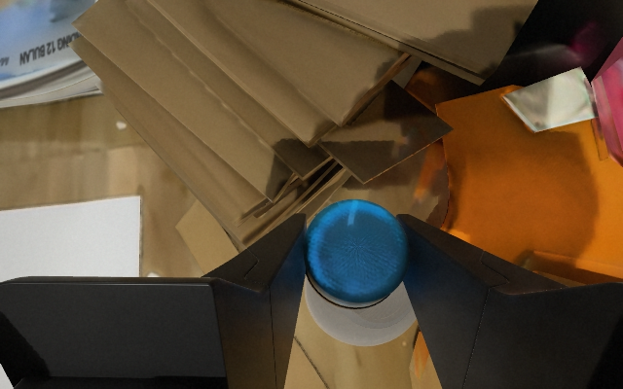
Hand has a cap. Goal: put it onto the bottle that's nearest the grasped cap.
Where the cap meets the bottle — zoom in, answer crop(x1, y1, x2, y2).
crop(210, 170, 410, 370)
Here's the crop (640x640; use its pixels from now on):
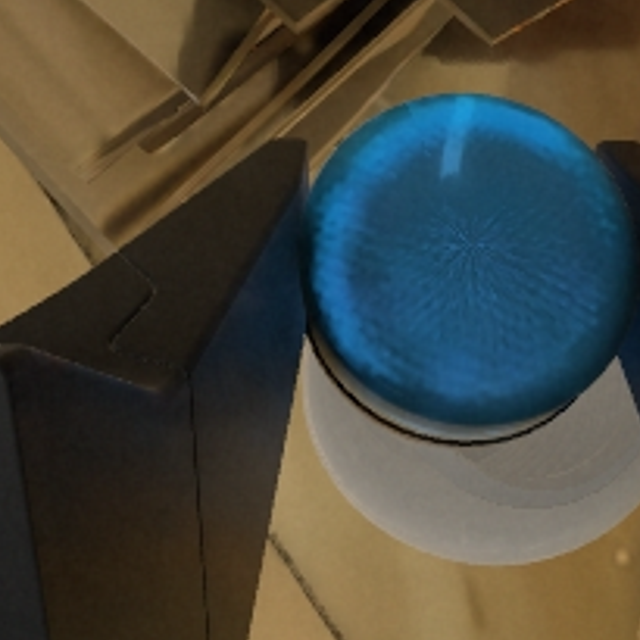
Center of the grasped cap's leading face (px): [452, 286]
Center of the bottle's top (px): [538, 372]
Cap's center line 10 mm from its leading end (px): [463, 261]
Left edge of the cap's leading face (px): [297, 286]
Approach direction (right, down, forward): [0.02, 0.22, 0.97]
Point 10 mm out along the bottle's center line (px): [556, 377]

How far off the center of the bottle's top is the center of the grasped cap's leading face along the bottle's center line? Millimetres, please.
Hard to tell when looking along the axis: about 7 to 20 mm. A look from the side would help.
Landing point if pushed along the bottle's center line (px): [439, 289]
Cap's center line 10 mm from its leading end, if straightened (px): [462, 284]
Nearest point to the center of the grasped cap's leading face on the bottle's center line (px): [565, 380]

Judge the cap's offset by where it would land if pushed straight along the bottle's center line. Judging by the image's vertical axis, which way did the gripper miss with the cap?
Up

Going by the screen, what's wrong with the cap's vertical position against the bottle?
It's high

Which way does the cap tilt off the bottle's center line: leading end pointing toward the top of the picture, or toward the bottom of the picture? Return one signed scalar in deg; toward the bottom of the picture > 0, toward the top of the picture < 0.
12
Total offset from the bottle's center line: 14.6 mm
